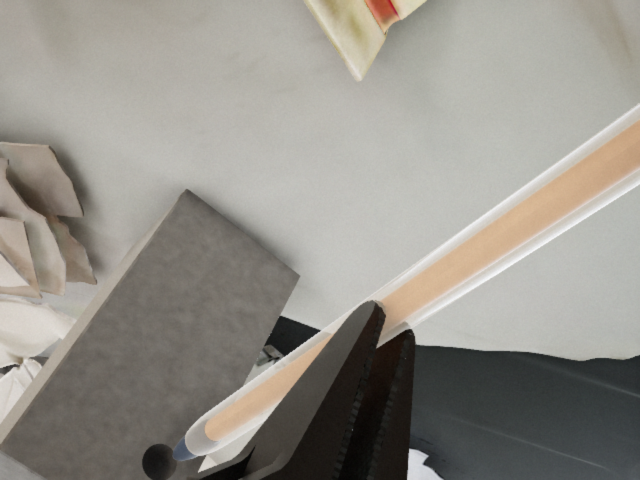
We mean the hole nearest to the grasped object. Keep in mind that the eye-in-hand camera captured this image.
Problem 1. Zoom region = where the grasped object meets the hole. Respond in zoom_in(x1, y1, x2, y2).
zoom_in(110, 320, 270, 480)
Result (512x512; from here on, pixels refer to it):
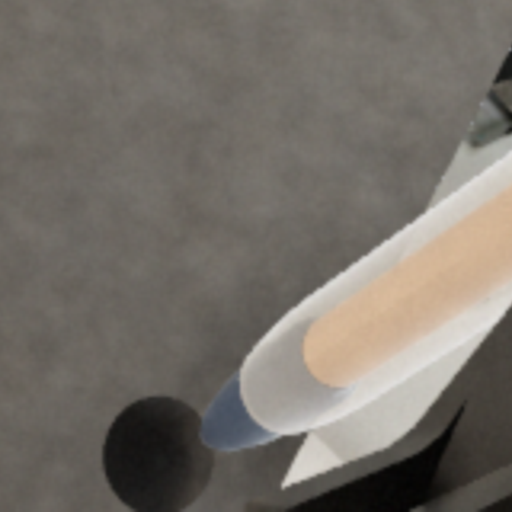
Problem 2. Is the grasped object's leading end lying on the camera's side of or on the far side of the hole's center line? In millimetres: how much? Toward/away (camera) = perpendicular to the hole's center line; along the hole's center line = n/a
camera's side, 0.3 mm
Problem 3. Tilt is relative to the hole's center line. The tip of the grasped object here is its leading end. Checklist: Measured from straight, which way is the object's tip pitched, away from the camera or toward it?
The tip is pitched 6° toward the camera.
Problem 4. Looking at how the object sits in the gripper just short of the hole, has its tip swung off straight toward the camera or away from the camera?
Its tip has swung 6° toward the camera.
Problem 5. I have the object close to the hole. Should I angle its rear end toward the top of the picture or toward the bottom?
Bottom
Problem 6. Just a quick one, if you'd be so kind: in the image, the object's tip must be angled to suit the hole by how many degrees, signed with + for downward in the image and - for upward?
-6°
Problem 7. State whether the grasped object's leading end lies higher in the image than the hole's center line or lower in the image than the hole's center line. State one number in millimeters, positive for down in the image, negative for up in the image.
0.1
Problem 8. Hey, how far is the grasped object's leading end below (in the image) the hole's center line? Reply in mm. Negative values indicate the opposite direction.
0.1
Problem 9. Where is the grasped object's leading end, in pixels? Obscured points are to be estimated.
[210, 436]
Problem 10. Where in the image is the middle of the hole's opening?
[159, 455]
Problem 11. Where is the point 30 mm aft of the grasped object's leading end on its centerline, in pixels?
[421, 294]
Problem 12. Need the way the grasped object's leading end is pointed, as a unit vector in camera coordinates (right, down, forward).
[-0.57, 0.49, 0.66]
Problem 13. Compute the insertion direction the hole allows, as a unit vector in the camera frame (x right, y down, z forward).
[-0.54, 0.38, 0.75]
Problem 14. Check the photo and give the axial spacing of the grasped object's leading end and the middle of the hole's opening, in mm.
10.3 mm
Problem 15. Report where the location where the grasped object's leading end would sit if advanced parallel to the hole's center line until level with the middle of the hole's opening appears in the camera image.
[155, 458]
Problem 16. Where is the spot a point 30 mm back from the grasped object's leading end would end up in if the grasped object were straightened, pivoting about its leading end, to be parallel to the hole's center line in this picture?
[402, 358]
